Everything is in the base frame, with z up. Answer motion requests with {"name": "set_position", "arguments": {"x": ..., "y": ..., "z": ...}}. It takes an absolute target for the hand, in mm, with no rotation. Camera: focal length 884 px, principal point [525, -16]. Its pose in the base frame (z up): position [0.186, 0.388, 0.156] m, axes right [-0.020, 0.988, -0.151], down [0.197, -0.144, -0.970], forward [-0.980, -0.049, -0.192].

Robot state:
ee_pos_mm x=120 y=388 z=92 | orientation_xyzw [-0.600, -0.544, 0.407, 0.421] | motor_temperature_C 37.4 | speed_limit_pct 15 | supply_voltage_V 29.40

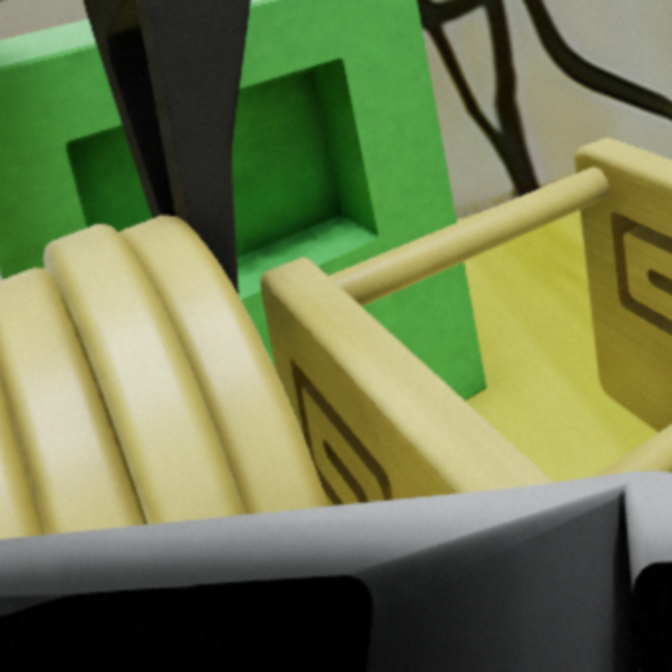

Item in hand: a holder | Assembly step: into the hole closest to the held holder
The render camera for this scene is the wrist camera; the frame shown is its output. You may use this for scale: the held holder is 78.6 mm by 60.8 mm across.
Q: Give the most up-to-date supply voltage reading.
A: 29.40 V
